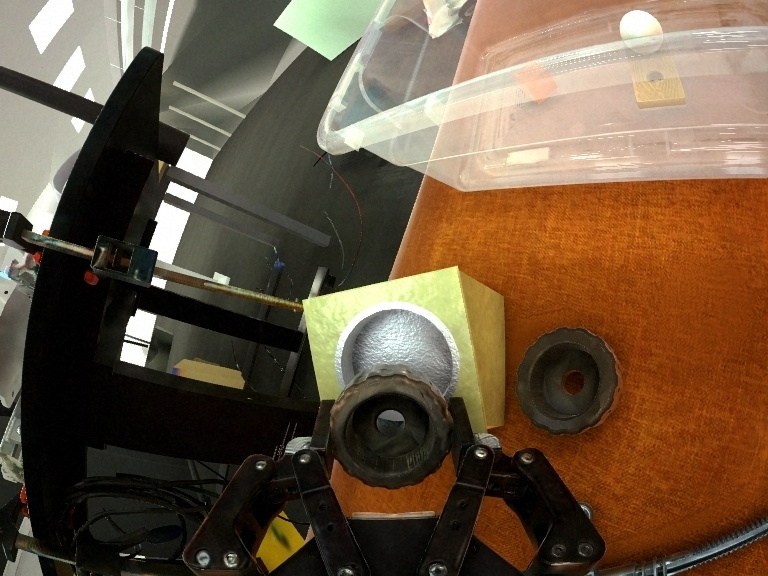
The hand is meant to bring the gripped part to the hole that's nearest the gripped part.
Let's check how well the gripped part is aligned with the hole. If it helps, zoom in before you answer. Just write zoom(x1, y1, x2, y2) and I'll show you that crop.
zoom(220, 280, 510, 570)
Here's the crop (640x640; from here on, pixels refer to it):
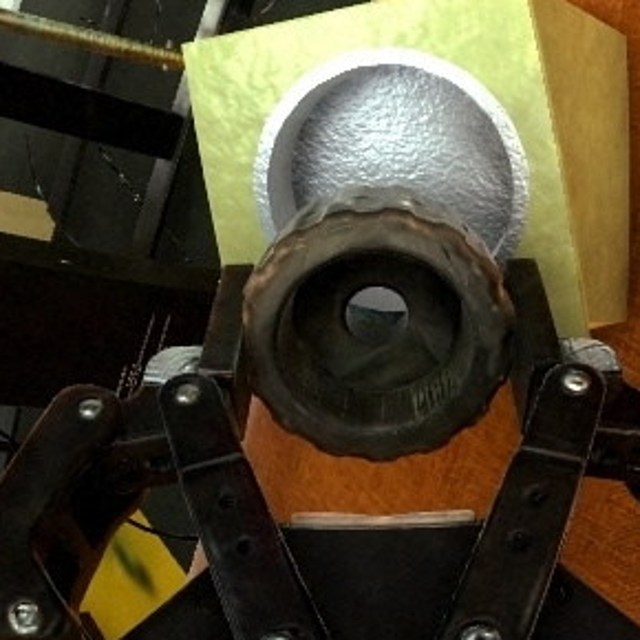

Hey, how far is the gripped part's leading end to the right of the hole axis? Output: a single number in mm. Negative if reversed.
0.1

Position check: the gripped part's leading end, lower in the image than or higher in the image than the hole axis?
Lower

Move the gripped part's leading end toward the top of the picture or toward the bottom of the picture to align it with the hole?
Up

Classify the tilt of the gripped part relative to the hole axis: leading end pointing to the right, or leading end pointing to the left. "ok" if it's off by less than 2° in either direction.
Left

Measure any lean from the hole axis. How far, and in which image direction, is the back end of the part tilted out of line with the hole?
13° to the right

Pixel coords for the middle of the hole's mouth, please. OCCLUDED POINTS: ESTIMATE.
(385, 190)

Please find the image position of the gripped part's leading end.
(377, 301)

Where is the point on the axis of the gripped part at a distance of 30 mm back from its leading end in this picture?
(375, 345)

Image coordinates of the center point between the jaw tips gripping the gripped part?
(377, 286)

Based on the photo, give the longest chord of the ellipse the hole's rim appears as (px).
251 px

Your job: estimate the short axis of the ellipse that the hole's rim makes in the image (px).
241 px

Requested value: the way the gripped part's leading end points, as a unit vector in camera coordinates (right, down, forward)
[0.04, 0.06, 1.00]

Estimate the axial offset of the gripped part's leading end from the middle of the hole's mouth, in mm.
8.7 mm

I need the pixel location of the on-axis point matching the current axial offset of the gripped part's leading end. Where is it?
(377, 196)
